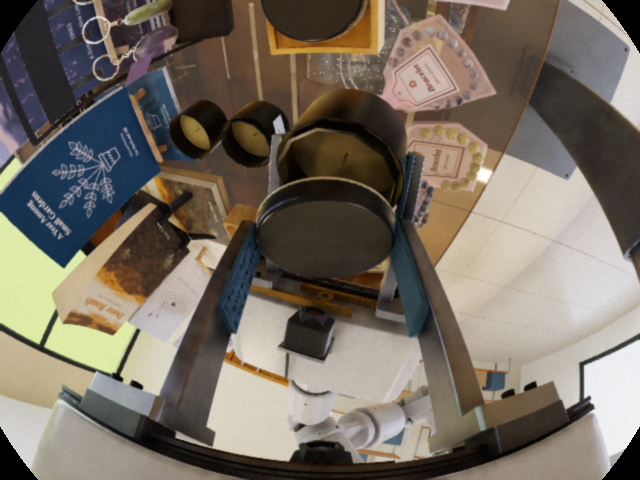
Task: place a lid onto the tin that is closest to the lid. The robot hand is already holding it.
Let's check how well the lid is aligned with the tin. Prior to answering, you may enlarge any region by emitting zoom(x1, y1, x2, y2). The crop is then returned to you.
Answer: zoom(170, 90, 400, 320)
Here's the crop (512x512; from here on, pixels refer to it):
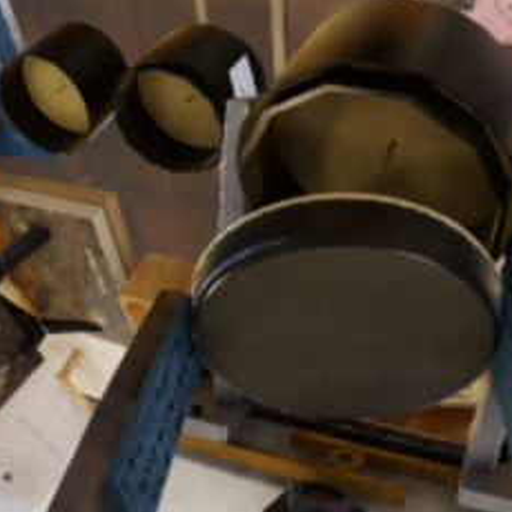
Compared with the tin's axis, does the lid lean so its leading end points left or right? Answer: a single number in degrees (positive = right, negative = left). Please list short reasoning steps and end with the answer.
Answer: Leading end at (346, 310)
10 mm back along its center line: (345, 348)
If it were straight, that would be at (333, 346)
The difference has a component of 12.4 px right
At about 4.82 px/mm, that's 12.4 / 4.82 = 2.6 mm
Its rear end leans asin(2.6 / 10) = 15° that way, so its leading end points left
So: -15
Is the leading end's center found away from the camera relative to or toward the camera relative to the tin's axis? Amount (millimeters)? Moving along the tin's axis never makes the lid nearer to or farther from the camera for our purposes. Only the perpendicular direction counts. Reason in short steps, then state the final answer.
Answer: Leading end at (346, 310), tin at (365, 210)
Gap along the axis ≈ 13.9 mm
Pushed straight on, it lands at (363, 266)
Its miss has a component of 53.3 px away from the camera
Scale that way ≈ 3.16 px/mm
Offset = 53.3 / 3.16 = 16.9 mm
So: 16.9 mm away
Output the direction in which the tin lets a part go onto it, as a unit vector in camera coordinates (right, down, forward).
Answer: [0.29, -0.77, 0.57]
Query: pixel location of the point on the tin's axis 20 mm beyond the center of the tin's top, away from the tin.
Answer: (338, 276)
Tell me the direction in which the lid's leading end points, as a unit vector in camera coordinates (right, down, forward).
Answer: [0.03, -0.81, 0.58]
